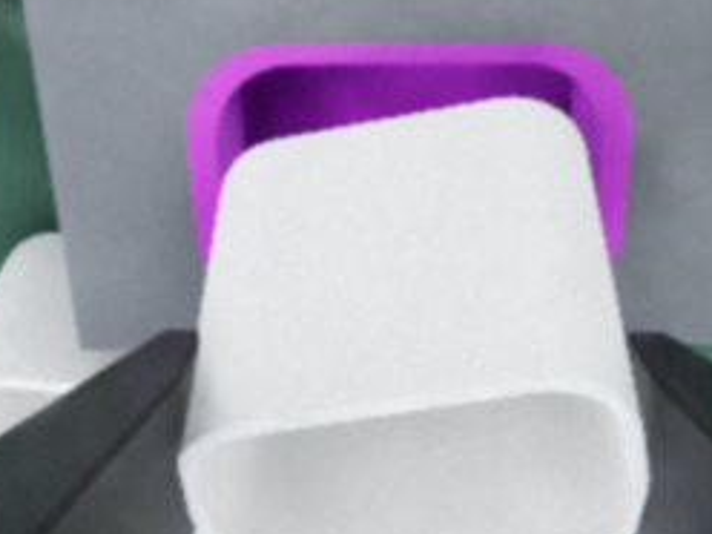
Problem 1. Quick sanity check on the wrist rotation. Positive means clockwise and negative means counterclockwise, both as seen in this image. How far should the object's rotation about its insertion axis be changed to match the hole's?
12°

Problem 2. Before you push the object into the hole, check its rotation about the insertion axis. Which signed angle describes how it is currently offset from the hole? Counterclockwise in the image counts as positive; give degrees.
+12°

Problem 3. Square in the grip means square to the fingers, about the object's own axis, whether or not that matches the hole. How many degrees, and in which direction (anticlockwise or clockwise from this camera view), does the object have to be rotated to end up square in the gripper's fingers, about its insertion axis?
13°, clockwise

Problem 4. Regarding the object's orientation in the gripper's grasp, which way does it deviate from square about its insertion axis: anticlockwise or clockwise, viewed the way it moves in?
Anticlockwise

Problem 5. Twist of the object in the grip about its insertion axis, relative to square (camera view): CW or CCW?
CCW

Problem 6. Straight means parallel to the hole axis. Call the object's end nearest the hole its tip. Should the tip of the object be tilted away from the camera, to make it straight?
Yes

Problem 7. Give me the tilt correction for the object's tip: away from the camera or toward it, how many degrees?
Away from the camera, 14°

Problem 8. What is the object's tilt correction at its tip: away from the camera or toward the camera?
The tip needs 14° away from the camera.
